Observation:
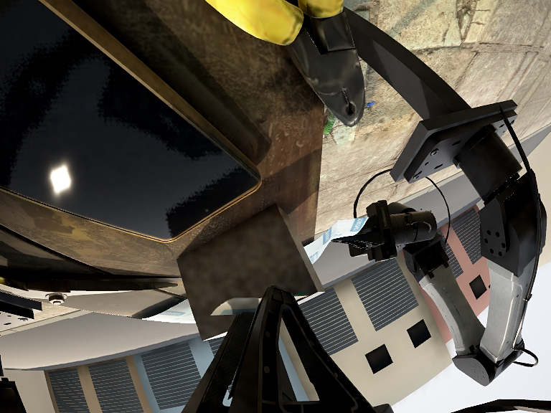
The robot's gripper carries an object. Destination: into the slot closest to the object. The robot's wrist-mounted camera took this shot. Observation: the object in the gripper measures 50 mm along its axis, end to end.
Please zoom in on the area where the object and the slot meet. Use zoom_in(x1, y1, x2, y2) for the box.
zoom_in(210, 210, 410, 410)
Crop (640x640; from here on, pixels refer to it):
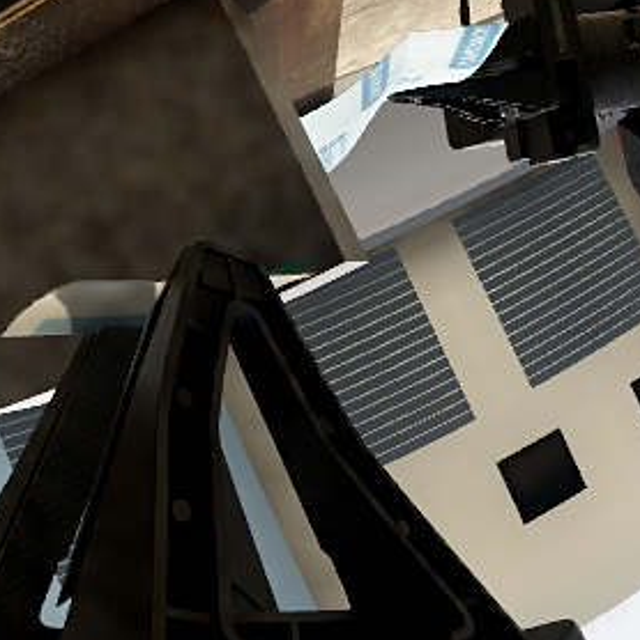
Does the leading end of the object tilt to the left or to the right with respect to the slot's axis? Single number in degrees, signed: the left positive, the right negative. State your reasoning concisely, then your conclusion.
Leading end at (270, 294)
50 mm back along its center line: (36, 305)
If it were straight, that would be at (167, 305)
The difference has a component of 149.0 px to the left
At about 6.69 px/mm, that's 149.0 / 6.69 = 22.3 mm
Its rear end leans asin(22.3 / 50) = 26° that way, so its leading end points to the right
Answer: -26
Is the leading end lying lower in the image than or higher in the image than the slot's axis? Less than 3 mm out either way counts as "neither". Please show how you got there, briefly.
Leading end at (270, 294), slot at (260, 282)
Gap along the axis ≈ 28.2 mm
Pushed straight in, it lands at (304, 290)
Its miss has a component of 8.4 px toward the bottom of the picture
Scale that way ≈ 4.54 px/mm
Offset = 8.4 / 4.54 = 1.9 mm
Answer: neither
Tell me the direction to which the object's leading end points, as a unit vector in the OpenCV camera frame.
[0.71, 0.21, 0.67]
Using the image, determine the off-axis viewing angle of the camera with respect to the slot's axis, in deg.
16
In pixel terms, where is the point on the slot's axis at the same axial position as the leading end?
(219, 284)
